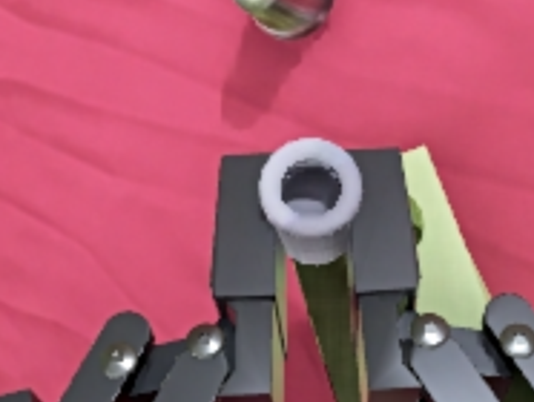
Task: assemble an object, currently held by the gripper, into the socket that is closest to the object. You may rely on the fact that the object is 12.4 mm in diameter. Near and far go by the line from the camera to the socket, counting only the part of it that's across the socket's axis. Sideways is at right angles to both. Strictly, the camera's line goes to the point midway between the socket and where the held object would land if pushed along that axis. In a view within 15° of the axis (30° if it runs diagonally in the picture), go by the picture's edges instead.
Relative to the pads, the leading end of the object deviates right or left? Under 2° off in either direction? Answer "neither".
neither
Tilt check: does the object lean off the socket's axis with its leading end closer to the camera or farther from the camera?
Farther
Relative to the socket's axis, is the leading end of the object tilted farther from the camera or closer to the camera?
Farther
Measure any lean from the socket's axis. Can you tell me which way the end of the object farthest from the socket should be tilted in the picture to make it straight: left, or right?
Left
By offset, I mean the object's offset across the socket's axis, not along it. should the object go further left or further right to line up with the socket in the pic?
further right
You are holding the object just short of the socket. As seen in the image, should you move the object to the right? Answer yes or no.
Yes
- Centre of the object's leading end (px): [314, 224]
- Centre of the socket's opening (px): [380, 225]
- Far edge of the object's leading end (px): [297, 187]
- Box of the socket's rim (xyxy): [337, 186, 423, 267]
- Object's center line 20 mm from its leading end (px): [311, 195]
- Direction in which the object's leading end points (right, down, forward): [-0.04, 0.13, 0.99]
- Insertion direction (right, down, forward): [0.16, 0.31, 0.94]
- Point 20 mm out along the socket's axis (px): [358, 170]
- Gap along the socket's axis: 4.8 mm
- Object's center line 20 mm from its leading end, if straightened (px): [279, 167]
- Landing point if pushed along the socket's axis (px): [321, 235]
